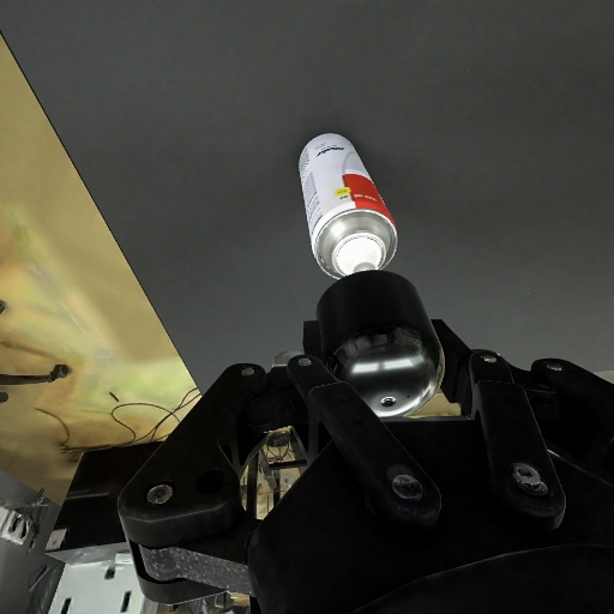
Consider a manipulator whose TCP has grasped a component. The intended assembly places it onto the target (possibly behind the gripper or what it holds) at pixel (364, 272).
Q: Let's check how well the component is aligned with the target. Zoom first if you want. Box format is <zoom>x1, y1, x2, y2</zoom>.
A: <zoom>250, 230, 450, 430</zoom>
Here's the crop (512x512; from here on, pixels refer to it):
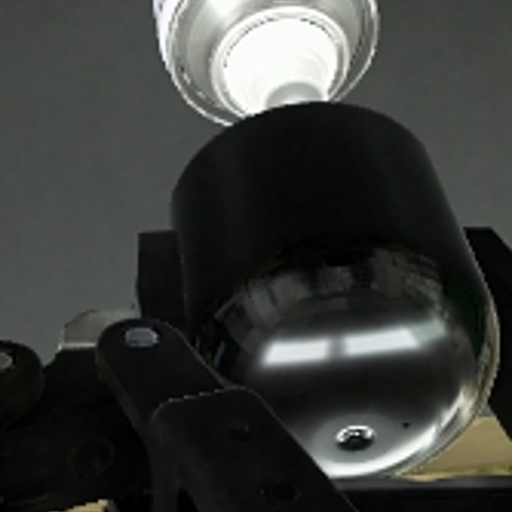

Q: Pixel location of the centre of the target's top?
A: (293, 106)

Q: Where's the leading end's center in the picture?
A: (302, 214)

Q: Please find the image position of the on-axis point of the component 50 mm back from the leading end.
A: (352, 425)

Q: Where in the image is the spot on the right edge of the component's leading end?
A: (438, 176)

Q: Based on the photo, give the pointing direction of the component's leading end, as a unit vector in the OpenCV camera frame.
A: [-0.01, -0.63, 0.78]

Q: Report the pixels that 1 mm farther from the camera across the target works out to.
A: 3.6

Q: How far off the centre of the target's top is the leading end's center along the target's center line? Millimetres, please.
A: 28.5 mm

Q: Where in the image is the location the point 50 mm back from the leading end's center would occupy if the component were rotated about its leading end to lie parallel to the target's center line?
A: (369, 434)

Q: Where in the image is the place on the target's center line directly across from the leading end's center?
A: (322, 194)

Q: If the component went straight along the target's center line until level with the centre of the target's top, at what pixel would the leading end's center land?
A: (276, 126)

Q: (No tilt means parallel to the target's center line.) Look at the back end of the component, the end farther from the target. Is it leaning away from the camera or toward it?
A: Toward it

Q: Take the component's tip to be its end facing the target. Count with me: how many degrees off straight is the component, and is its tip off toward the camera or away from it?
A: 4 degrees, away from the camera.

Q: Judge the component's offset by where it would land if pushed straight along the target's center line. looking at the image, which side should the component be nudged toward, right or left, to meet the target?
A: right

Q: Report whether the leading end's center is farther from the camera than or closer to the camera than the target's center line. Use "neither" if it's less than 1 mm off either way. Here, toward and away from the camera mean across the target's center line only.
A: Farther

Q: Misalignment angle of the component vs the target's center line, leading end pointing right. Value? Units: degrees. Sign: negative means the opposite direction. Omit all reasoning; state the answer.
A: 2
